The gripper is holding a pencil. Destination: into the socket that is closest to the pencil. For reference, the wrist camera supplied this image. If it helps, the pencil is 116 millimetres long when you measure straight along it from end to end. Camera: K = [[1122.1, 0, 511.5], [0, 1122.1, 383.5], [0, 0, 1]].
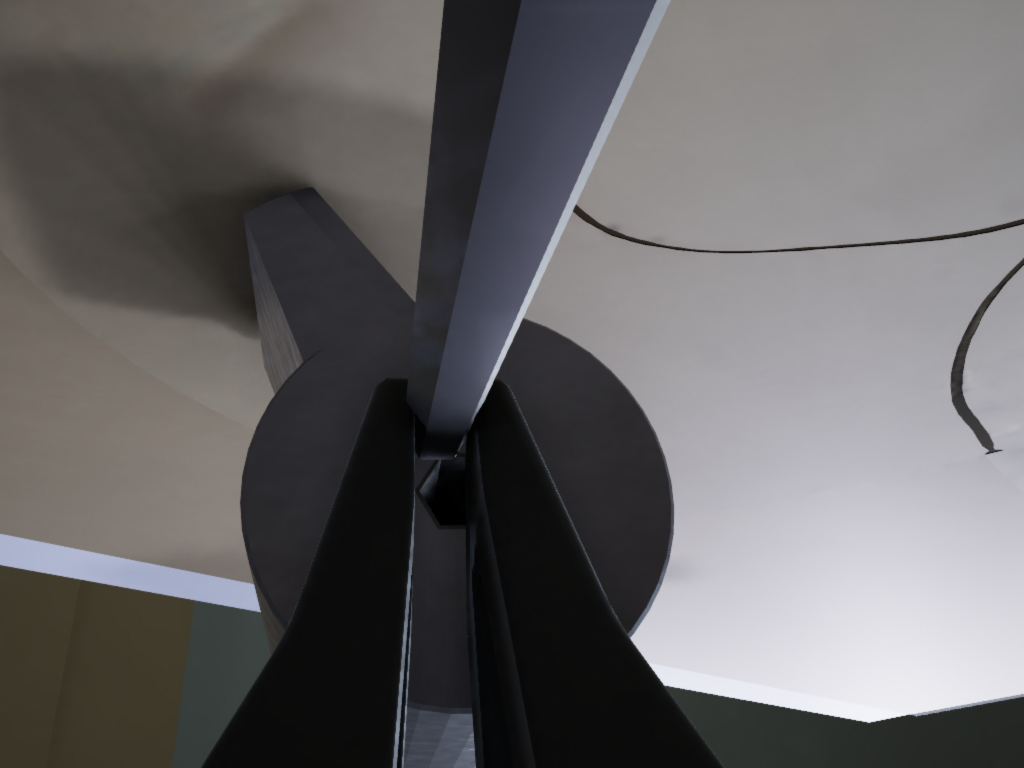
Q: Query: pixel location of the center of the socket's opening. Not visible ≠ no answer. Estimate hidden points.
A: x=462, y=490

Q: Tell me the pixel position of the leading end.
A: x=436, y=431

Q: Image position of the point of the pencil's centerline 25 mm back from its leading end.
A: x=450, y=383

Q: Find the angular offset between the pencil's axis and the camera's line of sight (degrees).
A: 9°

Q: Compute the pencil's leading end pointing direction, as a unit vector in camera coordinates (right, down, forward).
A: [-0.11, 0.20, 0.97]

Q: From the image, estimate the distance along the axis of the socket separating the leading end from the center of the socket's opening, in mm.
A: 27.8 mm

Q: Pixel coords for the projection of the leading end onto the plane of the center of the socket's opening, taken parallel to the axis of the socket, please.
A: x=421, y=523

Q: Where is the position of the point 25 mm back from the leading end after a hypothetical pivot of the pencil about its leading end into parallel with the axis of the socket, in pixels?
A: x=457, y=308

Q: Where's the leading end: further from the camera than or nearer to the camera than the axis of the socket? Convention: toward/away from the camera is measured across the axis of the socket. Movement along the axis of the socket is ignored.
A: Nearer

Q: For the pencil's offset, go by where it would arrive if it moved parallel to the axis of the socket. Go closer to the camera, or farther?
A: Farther.

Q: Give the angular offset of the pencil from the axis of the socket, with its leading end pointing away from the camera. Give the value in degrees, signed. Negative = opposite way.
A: 16

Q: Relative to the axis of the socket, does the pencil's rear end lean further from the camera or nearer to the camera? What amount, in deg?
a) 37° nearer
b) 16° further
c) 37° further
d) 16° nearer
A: d

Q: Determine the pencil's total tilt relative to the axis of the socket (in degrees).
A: 16°
